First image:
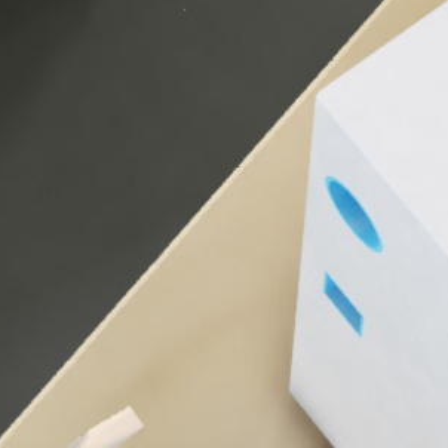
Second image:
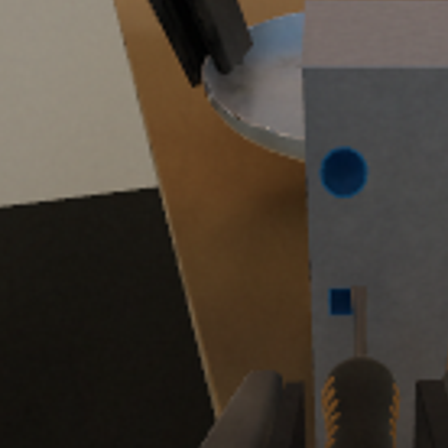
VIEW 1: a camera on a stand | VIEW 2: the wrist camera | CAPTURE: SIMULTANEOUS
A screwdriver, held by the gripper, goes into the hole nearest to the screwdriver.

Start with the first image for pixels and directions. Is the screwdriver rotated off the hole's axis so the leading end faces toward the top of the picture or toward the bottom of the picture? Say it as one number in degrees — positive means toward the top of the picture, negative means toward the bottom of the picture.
-3
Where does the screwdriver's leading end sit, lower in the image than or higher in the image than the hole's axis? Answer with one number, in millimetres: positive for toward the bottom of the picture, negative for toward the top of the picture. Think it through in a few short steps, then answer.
Leading end at (136, 417), hole at (353, 214)
Gap along the axis ≈ 34.1 mm
Pushed straight in, it lands at (364, 254)
Its miss has a component of 38.5 px toward the bottom of the picture
Scale that way ≈ 8.41 px/mm
Offset = 38.5 / 8.41 = 4.6 mm
Answer: 4.6
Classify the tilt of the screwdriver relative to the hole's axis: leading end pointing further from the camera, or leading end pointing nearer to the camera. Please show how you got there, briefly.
If it were straight, the screwdriver would be seen about 79° from end-on
It's seen about 73° from end-on
Its rear end leans 79 - 73 = 6° nearer to the camera, so its leading end points further from the camera
Answer: Further
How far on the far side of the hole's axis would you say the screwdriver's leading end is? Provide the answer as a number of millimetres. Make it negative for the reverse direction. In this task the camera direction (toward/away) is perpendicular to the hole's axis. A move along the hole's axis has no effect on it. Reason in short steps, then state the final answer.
The first image: leading end at (136, 417), hole at (353, 214)
The second image: leading end at (359, 287), hole at (343, 173)
Let g be the gap along the axis, d the offset away from the first image's camera, and s the offset downward in the first image
s ≈ 4.6 mm
In the first image it looks 34.8 mm out along the axis: 0.97 g + 0.25 d = 34.8
In the second image it looks 20.9 mm out along the axis: 0.39 g + 0.88 d + 0.27 s = 20.9
Solving: g = 34.0 mm, d = 7.3 mm
Answer: 7.3
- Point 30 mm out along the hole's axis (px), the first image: (151, 358)
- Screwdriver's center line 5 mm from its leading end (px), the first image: (102, 439)
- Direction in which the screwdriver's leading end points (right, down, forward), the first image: [0.80, -0.48, 0.35]
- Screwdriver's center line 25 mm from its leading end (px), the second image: (360, 344)
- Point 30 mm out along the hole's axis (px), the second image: (346, 239)
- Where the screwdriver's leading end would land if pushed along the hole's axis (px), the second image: (354, 209)
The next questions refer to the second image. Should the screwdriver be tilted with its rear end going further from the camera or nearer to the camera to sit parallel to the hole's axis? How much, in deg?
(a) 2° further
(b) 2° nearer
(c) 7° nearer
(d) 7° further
d
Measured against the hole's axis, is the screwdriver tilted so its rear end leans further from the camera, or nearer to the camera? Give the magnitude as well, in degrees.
7° nearer
